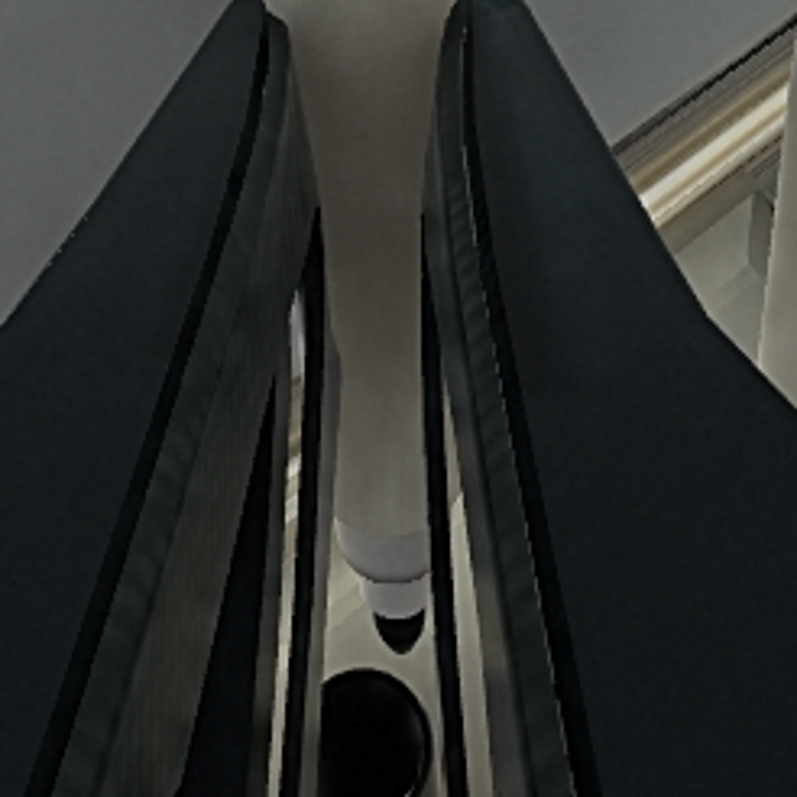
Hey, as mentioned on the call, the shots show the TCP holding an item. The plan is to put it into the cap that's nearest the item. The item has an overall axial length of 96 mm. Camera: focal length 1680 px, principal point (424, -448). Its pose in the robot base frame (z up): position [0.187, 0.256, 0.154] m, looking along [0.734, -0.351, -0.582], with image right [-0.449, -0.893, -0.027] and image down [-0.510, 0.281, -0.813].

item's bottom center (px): (401, 645)
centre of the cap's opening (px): (360, 745)
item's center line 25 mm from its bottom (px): (388, 417)
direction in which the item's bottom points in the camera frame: [0.03, 0.90, 0.44]
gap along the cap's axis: 3.3 mm
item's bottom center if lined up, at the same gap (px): (357, 727)
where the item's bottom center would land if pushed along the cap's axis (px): (403, 664)
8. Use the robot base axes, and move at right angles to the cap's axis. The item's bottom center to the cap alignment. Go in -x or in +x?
-x
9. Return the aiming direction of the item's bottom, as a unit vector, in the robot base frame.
[-0.15, 0.07, -0.99]
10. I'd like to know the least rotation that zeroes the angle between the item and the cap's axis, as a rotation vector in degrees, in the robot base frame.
[-4, -9, 0]
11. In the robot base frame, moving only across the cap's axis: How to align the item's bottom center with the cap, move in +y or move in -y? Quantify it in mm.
5.1 mm +y
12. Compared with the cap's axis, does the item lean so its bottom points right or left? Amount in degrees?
1° left
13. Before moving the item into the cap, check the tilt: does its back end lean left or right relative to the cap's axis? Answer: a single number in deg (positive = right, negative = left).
1
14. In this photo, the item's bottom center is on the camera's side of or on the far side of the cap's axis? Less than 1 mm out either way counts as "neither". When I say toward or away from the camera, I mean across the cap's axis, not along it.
far side
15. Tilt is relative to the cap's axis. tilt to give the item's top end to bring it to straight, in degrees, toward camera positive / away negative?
+10°
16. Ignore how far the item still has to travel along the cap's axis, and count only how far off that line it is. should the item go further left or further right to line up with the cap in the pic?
further left
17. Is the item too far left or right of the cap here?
right
